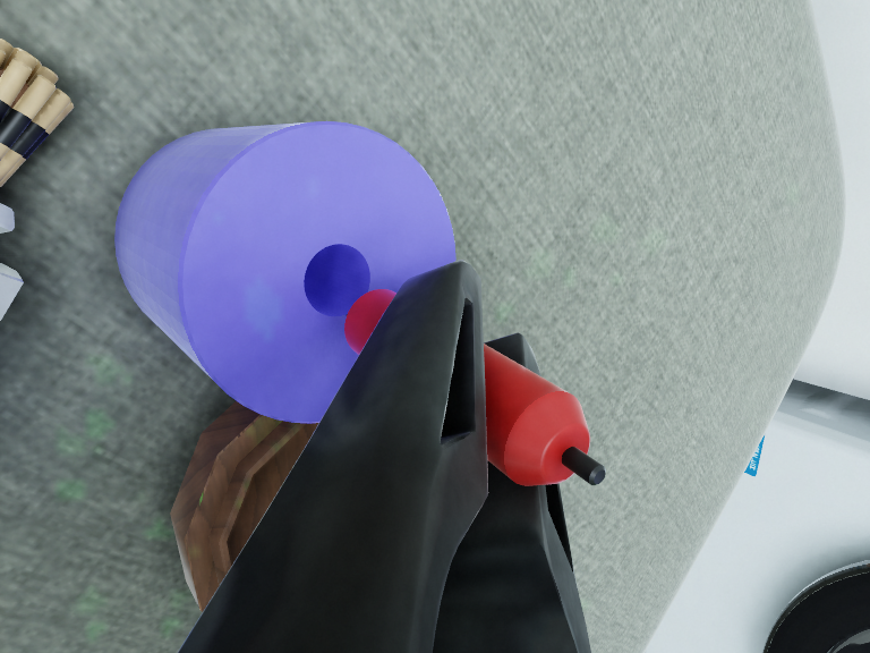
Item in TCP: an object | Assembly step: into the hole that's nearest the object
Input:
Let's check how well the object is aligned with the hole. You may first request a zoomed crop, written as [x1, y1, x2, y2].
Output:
[260, 130, 590, 460]
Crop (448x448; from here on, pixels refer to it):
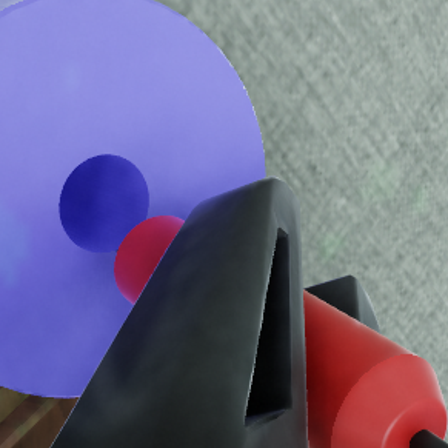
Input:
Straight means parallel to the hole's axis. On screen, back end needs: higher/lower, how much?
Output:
Higher, 6°
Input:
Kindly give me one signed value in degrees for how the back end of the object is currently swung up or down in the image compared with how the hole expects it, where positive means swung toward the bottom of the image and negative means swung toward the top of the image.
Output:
+6°
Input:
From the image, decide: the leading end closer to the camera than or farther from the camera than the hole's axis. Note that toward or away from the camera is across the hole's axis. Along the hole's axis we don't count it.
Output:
farther
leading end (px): (157, 261)
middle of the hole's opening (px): (105, 204)
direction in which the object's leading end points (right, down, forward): [-0.54, -0.32, 0.78]
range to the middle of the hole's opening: 9.2 cm
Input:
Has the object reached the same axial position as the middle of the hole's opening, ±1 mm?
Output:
no
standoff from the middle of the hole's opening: 8.7 mm
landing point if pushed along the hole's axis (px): (117, 243)
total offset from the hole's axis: 4.8 mm
